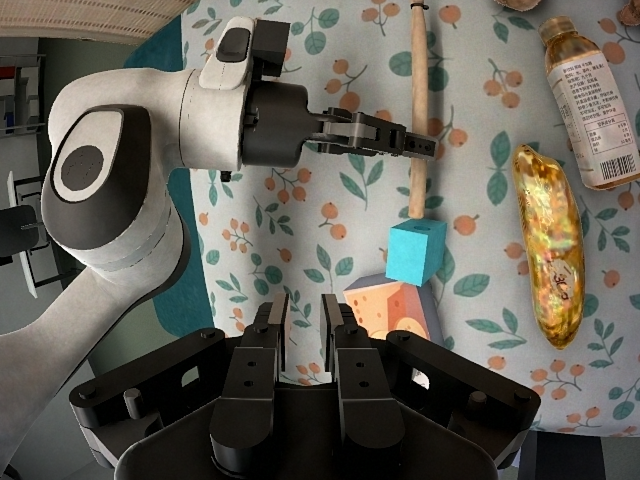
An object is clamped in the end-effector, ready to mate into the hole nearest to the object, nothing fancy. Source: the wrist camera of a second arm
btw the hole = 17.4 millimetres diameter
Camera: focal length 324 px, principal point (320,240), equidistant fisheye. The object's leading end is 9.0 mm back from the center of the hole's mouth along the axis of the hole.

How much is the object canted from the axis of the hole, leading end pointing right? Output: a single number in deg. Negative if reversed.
1
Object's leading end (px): (415,218)
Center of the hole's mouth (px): (422,228)
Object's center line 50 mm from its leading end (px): (418,168)
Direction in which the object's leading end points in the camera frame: [0.00, 0.96, 0.29]
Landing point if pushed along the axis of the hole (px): (415,227)
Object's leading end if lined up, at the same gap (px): (423,219)
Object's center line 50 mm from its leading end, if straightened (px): (419,168)
